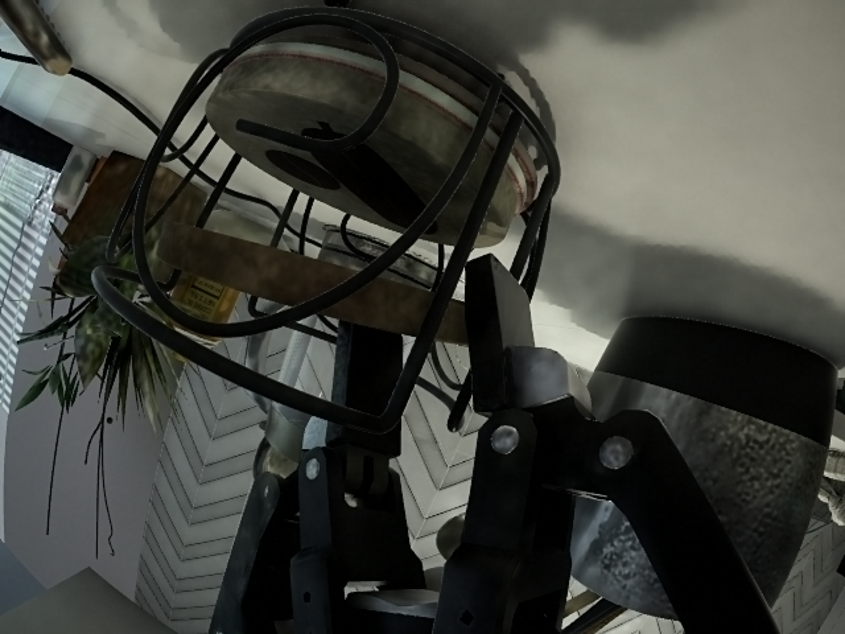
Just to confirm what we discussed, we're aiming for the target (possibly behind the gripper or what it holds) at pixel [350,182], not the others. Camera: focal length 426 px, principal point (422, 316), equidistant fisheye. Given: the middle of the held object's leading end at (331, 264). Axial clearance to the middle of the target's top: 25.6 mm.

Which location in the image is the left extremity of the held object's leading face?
(175, 223)
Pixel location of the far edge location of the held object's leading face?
(327, 264)
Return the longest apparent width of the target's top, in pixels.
328 px
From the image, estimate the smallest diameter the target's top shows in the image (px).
94 px
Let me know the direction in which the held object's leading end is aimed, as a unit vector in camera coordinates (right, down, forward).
[0.27, -0.96, -0.05]
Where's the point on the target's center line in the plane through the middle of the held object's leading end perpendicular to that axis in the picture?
(315, 259)
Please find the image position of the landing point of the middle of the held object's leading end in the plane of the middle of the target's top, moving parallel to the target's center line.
(365, 187)
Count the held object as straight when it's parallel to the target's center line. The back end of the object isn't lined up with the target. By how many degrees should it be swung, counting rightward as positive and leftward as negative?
-7°
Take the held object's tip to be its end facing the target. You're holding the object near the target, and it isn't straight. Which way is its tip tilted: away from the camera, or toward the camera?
toward
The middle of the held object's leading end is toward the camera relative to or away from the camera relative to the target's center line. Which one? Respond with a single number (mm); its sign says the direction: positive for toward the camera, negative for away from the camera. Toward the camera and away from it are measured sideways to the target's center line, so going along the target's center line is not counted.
2.2
